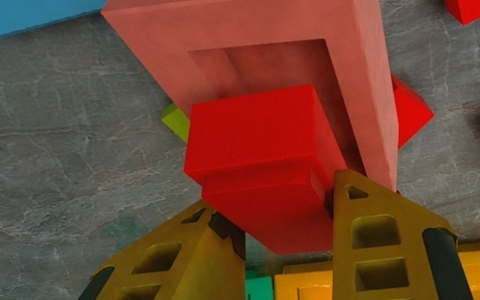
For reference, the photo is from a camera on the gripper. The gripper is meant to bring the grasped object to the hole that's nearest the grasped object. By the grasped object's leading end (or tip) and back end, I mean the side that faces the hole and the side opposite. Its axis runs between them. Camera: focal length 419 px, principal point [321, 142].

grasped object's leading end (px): [288, 151]
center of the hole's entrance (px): [293, 127]
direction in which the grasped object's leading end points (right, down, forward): [-0.04, -0.87, 0.49]
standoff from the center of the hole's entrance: 6.9 mm
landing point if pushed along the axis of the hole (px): [291, 133]
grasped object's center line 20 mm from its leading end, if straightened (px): [275, 210]
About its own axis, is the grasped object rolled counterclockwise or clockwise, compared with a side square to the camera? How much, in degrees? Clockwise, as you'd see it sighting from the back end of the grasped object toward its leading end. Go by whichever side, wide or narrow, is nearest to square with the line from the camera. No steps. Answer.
counterclockwise, 17°
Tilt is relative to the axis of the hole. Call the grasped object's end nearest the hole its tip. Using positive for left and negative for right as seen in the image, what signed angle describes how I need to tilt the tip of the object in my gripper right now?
-10°
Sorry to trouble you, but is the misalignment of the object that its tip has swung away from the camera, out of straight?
No
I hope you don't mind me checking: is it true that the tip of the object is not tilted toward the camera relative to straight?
No
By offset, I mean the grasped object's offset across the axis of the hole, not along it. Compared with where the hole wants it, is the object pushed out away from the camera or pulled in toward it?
Pushed out
